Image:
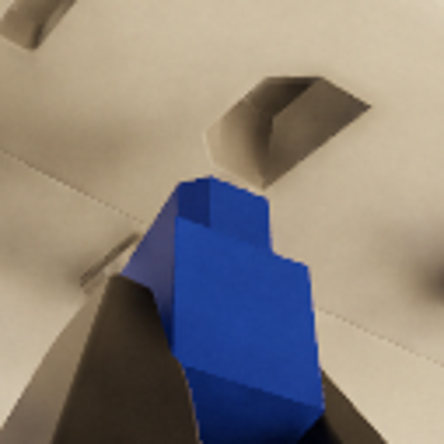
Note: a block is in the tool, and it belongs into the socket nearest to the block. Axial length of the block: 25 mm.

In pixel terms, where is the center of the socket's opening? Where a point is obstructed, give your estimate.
[275, 130]
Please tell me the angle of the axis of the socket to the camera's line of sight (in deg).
50
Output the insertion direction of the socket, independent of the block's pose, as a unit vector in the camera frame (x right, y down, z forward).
[0.09, -0.72, 0.69]
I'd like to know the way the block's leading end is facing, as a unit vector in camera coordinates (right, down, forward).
[-0.07, -0.55, 0.83]
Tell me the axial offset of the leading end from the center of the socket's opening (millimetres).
14.9
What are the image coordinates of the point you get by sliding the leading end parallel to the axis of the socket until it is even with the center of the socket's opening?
[211, 125]
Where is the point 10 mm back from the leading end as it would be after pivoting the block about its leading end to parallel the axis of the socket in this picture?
[170, 335]
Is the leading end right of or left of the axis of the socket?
Left
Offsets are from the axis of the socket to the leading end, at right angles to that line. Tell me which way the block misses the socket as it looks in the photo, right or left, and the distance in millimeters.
Left, 6.5 millimeters
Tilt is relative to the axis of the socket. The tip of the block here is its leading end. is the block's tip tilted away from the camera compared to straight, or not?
yes
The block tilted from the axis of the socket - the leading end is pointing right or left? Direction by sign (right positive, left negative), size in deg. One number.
-7
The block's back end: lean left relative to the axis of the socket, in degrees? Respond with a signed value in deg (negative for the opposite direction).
-7
